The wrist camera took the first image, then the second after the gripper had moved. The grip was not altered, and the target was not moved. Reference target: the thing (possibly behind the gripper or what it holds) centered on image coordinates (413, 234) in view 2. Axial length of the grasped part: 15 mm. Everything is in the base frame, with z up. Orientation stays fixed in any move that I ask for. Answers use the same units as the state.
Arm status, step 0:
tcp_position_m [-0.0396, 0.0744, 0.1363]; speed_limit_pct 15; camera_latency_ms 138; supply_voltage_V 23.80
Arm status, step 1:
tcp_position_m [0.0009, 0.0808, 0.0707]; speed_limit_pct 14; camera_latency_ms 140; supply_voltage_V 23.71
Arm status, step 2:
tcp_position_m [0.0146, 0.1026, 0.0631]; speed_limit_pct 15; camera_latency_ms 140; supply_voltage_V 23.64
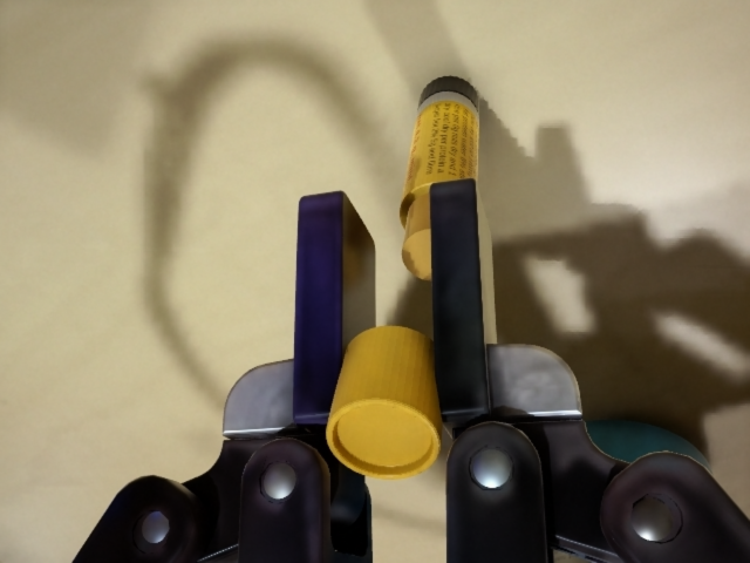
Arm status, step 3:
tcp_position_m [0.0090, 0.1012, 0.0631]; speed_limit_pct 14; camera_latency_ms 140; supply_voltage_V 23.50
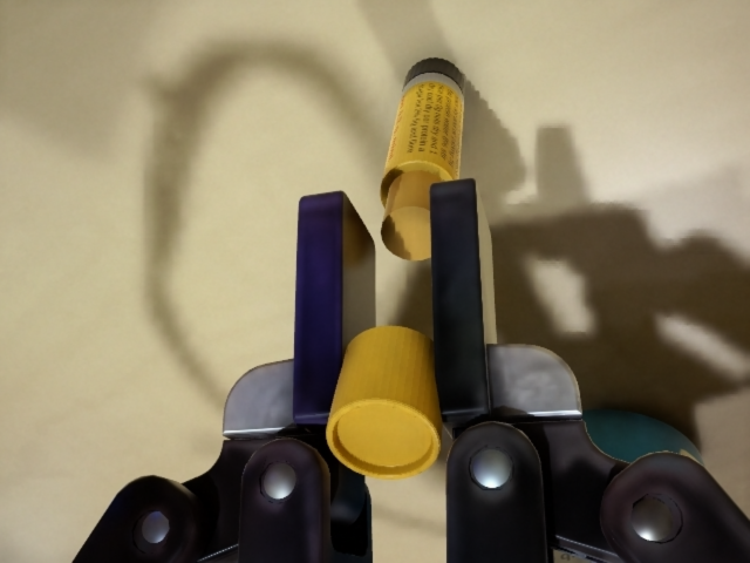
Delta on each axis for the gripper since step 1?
[0.0081, 0.0204, -0.0076]
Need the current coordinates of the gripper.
[0.0090, 0.1012, 0.0631]
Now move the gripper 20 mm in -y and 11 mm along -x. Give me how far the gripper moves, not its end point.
[-0.0110, -0.0200, 0.0000]
